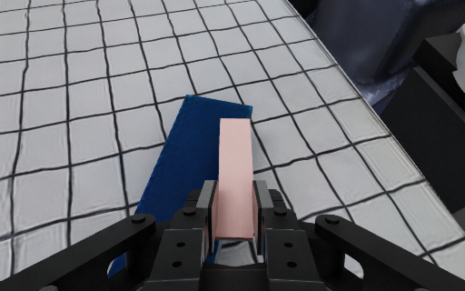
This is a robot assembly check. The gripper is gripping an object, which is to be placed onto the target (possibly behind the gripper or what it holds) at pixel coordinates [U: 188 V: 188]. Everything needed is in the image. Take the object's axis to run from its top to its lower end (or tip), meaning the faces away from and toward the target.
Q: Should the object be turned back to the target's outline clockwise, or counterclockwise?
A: clockwise
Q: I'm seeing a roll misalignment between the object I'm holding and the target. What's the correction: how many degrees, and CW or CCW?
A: 12° CW
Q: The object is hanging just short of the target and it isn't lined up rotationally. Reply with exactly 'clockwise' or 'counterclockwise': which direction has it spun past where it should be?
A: counterclockwise
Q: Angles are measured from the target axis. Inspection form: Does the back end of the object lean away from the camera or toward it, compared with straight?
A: The back end leans 8° toward the camera.
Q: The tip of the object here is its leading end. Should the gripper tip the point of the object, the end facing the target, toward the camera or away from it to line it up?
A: Toward the camera
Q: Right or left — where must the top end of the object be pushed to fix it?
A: It must be pushed to the right.
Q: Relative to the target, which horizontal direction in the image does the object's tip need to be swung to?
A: Left
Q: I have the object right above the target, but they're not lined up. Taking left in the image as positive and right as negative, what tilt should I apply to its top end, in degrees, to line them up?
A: -4°
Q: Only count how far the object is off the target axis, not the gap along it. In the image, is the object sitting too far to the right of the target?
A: Yes
